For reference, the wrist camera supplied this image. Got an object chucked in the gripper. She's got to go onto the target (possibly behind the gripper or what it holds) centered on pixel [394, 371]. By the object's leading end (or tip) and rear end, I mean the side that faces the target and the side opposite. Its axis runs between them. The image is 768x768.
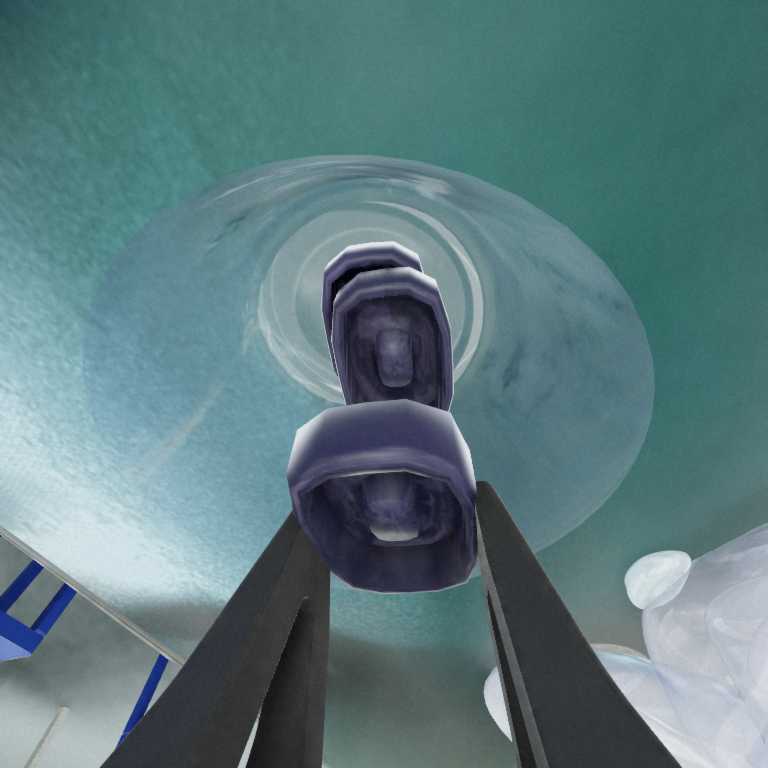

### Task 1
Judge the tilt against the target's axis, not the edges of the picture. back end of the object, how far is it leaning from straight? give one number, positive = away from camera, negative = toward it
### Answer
+10°

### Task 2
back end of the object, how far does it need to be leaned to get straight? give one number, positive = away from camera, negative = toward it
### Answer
-10°

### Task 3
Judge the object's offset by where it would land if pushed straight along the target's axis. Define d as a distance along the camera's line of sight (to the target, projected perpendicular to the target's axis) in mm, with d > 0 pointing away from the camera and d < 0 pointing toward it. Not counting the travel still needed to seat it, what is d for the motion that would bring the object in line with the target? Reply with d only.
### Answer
-6.8

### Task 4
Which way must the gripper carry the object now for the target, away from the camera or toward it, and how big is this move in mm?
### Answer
Toward the camera, 6.8 mm.
